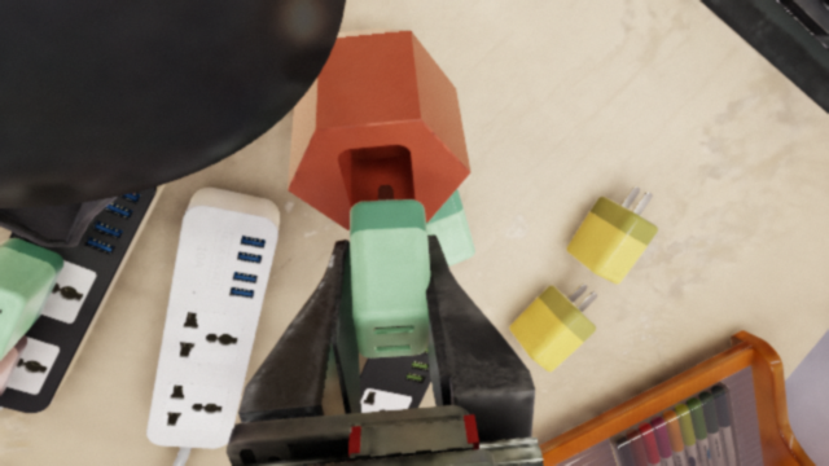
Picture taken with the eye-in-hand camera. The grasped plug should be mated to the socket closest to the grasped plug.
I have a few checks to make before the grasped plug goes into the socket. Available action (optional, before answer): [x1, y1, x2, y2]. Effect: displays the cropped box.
[260, 80, 540, 360]
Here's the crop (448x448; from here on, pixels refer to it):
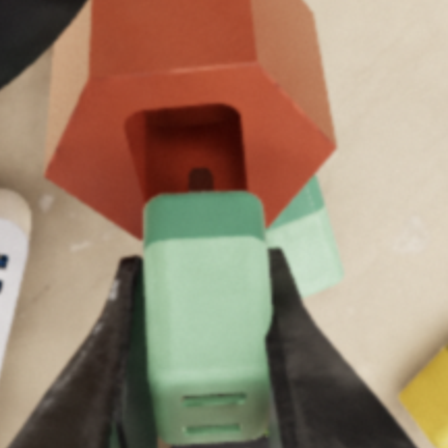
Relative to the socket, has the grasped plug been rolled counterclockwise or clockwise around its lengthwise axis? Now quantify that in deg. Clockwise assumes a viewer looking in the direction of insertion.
clockwise, 6°
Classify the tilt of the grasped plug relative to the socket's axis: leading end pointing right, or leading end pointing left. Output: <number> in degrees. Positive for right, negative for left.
0
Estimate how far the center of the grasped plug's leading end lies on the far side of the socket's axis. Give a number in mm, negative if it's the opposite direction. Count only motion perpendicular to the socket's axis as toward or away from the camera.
3.4
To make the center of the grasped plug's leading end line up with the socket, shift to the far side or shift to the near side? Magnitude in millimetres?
near side, 3.4 mm
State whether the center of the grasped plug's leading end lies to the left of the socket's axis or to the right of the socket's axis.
right
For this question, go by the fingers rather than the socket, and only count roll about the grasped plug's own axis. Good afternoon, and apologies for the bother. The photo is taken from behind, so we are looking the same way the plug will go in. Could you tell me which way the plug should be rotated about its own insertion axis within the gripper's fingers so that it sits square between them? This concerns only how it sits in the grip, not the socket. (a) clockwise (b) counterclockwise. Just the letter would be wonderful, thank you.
b
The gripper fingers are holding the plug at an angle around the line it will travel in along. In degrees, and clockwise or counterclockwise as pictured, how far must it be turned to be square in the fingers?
5 degrees, counterclockwise
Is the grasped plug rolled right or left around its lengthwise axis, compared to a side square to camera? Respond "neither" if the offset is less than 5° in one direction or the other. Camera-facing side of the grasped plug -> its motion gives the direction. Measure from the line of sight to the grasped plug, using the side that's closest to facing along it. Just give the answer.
neither
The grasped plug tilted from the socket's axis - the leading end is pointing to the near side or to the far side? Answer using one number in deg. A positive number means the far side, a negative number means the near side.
-1
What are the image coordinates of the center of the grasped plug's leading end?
(200,184)
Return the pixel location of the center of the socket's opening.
(190,164)
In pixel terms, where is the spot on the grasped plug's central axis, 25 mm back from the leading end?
(204,268)
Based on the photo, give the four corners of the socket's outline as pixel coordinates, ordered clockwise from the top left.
(119,112), (239,100), (249,207), (148,217)
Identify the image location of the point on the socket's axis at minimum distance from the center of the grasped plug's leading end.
(190,176)
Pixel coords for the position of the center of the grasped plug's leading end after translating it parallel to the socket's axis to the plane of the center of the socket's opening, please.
(199,172)
